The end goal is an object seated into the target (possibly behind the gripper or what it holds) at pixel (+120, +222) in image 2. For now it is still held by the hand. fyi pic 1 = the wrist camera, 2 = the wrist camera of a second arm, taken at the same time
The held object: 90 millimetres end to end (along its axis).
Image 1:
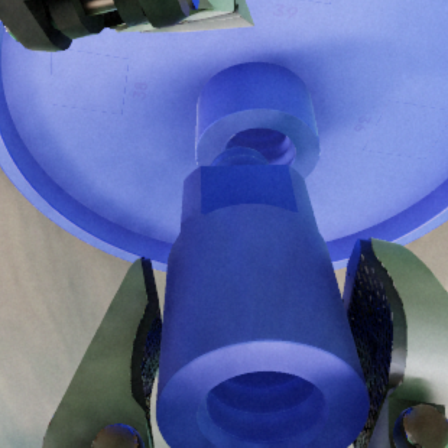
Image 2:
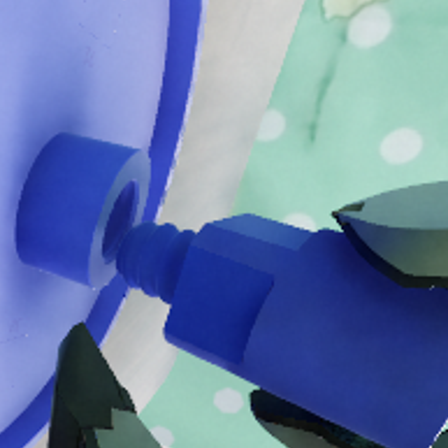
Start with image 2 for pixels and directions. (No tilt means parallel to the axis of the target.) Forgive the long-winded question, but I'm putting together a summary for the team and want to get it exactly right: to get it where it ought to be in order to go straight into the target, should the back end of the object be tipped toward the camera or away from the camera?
Away
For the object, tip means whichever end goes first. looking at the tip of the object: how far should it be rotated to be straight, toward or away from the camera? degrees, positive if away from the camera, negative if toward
-14°
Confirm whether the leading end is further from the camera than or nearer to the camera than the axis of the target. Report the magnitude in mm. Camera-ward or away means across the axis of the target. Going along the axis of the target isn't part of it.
Further, 2.3 mm
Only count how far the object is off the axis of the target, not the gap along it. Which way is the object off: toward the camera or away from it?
Away from the camera, 2.3 mm.
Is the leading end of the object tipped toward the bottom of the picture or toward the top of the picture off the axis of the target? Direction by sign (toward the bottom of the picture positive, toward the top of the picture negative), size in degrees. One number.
-3
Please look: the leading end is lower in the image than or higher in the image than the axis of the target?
Lower
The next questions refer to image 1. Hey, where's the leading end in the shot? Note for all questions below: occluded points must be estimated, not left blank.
[238, 167]
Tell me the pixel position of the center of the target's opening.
[258, 154]
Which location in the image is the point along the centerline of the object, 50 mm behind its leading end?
[248, 272]
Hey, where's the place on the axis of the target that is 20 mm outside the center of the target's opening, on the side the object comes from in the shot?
[261, 199]
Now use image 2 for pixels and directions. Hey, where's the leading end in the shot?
[131, 249]
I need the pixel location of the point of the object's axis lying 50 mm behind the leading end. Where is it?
[291, 309]
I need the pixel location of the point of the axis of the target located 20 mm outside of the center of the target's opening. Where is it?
[183, 241]
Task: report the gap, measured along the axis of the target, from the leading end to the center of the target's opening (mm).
5.4 mm
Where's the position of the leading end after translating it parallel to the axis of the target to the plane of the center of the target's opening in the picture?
[115, 244]
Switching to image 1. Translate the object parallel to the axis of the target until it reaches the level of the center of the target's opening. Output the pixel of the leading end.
[237, 155]
